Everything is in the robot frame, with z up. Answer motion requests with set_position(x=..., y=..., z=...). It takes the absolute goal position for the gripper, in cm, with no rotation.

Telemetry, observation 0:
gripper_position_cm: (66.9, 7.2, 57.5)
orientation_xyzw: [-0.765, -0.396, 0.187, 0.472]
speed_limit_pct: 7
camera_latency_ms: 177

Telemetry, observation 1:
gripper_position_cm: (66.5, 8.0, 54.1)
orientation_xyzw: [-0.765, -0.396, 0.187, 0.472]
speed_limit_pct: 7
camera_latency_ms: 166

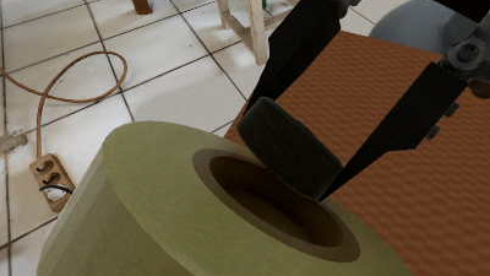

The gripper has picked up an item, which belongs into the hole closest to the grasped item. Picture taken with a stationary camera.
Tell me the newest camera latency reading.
166 ms
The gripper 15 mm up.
set_position(x=66.5, y=8.0, z=55.6)
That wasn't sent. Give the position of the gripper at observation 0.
(66.9, 7.2, 57.5)
